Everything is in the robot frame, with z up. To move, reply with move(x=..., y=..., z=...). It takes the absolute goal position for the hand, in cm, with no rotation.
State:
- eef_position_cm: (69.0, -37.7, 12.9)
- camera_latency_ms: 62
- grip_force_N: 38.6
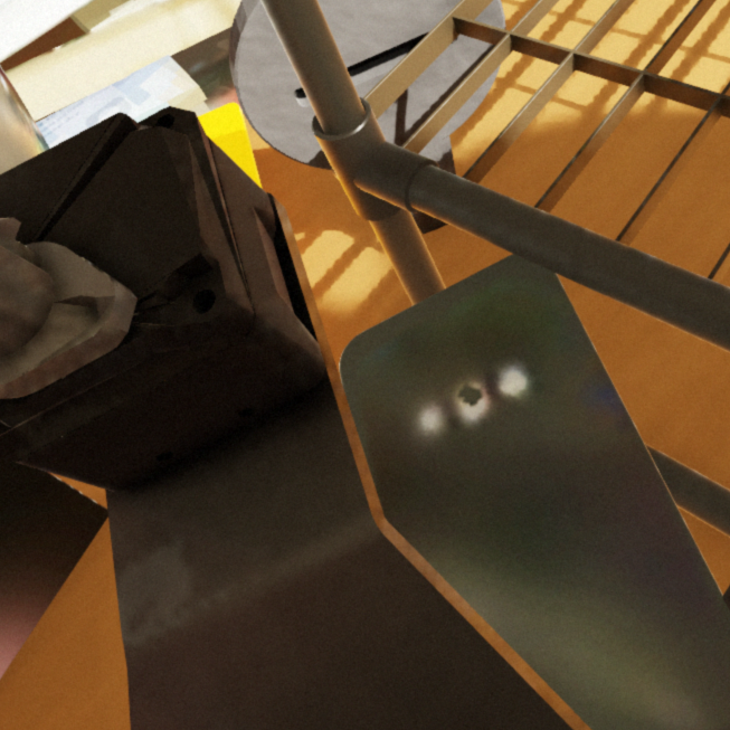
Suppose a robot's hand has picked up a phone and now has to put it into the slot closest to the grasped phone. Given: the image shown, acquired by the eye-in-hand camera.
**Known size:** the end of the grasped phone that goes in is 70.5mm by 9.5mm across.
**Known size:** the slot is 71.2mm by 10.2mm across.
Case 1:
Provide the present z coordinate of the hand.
12.9 cm

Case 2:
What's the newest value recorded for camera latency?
62 ms

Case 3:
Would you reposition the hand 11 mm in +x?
move(x=70.1, y=-37.7, z=12.9)
